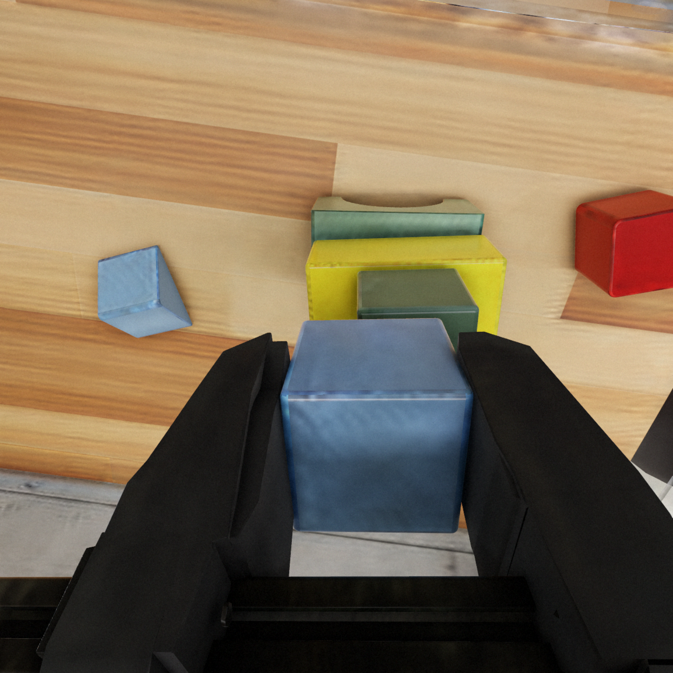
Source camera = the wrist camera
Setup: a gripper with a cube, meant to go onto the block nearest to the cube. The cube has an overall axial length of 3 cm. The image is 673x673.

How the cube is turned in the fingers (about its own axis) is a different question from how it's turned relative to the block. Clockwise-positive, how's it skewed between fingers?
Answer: +1.6°

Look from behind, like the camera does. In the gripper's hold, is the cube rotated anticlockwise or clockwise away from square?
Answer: It's rotated clockwise by 1.6 degrees.

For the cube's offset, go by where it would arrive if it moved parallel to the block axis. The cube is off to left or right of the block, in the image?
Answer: Left

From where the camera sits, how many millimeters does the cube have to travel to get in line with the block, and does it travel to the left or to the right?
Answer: 11 mm, to the right

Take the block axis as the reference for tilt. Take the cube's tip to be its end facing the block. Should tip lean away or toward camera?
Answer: toward

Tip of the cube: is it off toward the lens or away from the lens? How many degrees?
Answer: Away from the lens, 2.6°

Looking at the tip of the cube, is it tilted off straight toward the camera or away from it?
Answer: Away

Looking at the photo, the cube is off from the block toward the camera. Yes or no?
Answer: Yes
